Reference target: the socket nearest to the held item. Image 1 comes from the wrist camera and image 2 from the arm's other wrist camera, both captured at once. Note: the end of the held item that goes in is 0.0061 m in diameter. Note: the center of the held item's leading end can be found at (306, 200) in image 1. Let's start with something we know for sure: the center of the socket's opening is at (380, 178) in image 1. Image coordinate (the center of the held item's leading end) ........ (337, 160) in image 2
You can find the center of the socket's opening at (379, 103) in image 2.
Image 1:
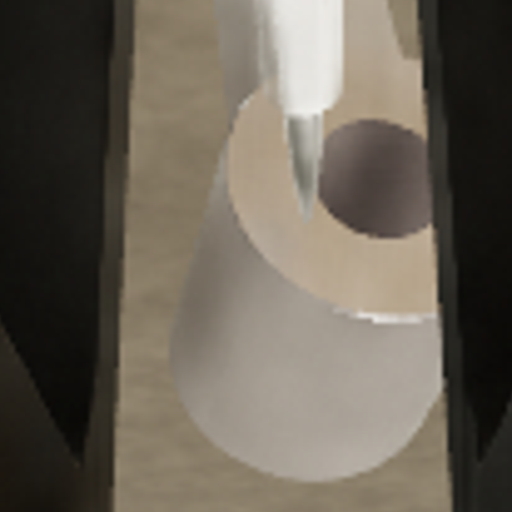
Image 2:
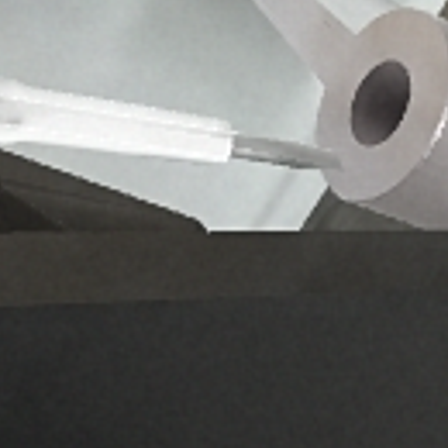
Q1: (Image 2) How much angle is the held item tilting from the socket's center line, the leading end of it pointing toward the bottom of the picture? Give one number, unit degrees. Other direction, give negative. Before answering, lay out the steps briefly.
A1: Leading end at (337, 160)
30 mm back along its center line: (124, 129)
If it were straight, that would be at (146, 88)
The difference has a component of 47.3 px toward the bottom of the picture
At about 8.29 px/mm, that's 47.3 / 8.29 = 5.7 mm
Its back end leans asin(5.7 / 30) = 11° that way, so its leading end points toward the top of the picture
Answer: -11
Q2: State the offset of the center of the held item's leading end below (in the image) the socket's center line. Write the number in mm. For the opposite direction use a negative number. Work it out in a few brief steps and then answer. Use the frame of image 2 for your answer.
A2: Leading end at (337, 160), socket at (379, 103)
Gap along the axis ≈ 4.5 mm
Pushed straight in, it lands at (363, 170)
Its miss has a component of 69.1 px toward the bottom of the picture
Scale that way ≈ 7.58 px/mm
Offset = 69.1 / 7.58 = 9.1 mm
Answer: 9.1
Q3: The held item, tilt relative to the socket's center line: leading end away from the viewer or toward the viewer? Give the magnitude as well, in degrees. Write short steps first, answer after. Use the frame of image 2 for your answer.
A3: If it were straight, the held item would be seen about 54° from end-on
It's seen about 60° from end-on
Its back end leans 60 - 54 = 6° away from the viewer, so its leading end points toward the viewer
Answer: toward, 6 degrees
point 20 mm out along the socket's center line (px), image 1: (437, 44)
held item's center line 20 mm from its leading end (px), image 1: (301, 58)
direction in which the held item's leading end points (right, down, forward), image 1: [0.03, 0.66, 0.75]
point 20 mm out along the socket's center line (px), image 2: (261, 53)
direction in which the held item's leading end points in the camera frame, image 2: [0.86, 0.13, 0.49]
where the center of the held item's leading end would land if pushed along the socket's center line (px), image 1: (296, 227)
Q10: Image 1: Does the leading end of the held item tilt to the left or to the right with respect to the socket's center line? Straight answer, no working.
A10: right
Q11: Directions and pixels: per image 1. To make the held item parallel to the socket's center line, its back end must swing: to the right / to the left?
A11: right
